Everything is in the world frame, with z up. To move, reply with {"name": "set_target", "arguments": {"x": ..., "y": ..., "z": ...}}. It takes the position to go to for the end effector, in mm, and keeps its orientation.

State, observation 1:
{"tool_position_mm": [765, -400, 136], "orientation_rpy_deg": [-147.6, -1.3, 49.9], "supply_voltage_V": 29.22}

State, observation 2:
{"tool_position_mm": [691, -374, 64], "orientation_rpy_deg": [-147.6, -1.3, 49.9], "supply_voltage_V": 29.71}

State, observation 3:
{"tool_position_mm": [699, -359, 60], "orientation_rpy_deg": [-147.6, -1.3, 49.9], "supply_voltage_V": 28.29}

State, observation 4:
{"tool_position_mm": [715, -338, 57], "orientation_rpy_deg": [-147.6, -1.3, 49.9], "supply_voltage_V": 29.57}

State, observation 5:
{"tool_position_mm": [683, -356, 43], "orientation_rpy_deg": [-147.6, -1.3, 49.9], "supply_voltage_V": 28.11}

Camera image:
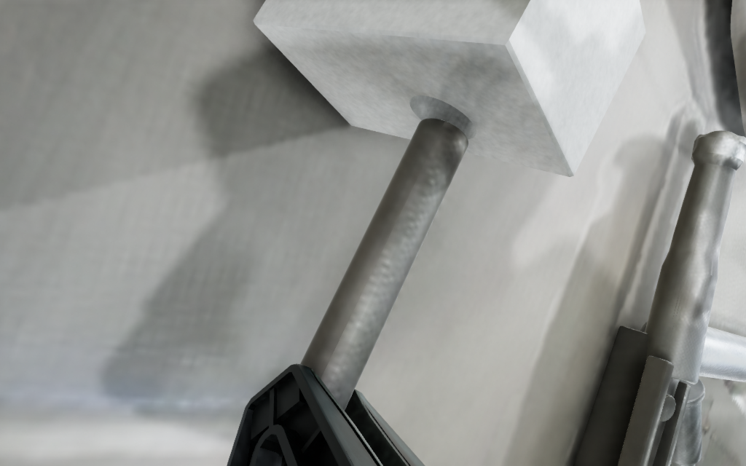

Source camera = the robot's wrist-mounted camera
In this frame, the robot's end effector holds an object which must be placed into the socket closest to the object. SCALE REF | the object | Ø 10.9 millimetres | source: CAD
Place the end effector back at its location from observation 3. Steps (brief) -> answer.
Now at [683, -356, 43]
Move by [16, -3, 17]
x: 683 + 16 = 699
y: -356 - 3 = -359
z: 43 + 17 = 60
Final answer: {"name": "set_target", "arguments": {"x": 699, "y": -359, "z": 60}}
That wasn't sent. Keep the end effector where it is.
{"name": "set_target", "arguments": {"x": 683, "y": -356, "z": 43}}
